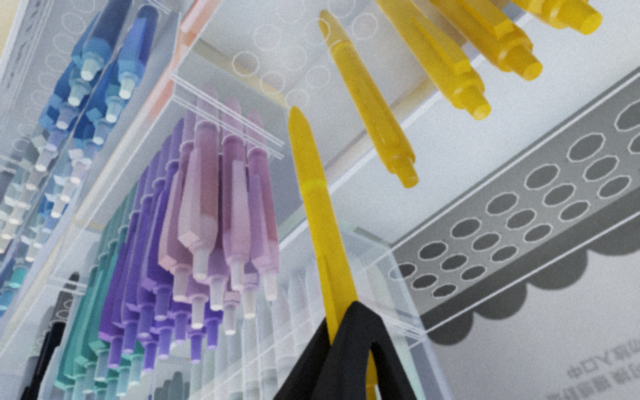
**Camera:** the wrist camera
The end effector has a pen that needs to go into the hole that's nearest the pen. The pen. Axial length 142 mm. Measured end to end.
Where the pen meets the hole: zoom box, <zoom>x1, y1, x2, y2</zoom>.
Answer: <zoom>250, 60, 360, 170</zoom>
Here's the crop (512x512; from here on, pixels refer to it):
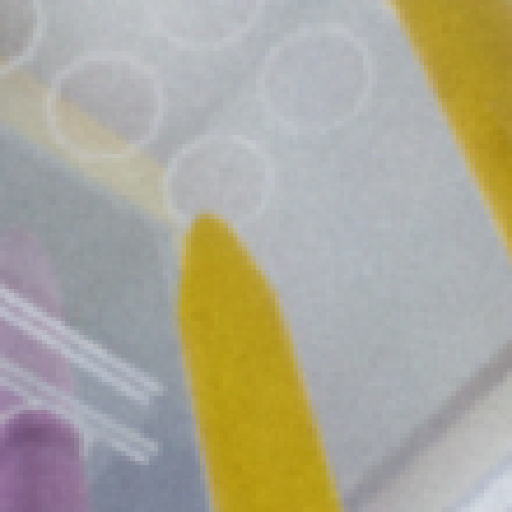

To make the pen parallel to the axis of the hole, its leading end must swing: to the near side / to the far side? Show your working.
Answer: Leading end at (204, 219)
30 mm back along its center line: (256, 426)
If it were straight, that would be at (243, 389)
The difference has a component of 42.6 px to the far side
At about 7.93 px/mm, that's 42.6 / 7.93 = 5.4 mm
Its back end leans asin(5.4 / 30) = 10° that way, so its leading end points to the near side
So: far side

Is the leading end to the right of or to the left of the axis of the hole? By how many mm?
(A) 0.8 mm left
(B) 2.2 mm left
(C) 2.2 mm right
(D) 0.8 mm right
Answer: B

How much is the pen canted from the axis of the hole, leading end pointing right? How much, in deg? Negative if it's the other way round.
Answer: -1

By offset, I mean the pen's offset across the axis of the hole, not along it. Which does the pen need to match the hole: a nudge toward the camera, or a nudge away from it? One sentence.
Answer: It needs a nudge away from the camera.

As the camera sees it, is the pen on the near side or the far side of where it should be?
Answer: the near side

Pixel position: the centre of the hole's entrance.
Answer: (217, 185)

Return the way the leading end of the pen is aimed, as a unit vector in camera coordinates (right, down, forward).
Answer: [-0.21, -0.82, 0.54]

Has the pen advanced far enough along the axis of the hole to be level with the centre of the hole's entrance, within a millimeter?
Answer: no

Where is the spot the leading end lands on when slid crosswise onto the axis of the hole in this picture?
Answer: (229, 235)

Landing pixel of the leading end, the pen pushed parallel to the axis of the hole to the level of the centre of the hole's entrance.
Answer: (193, 170)
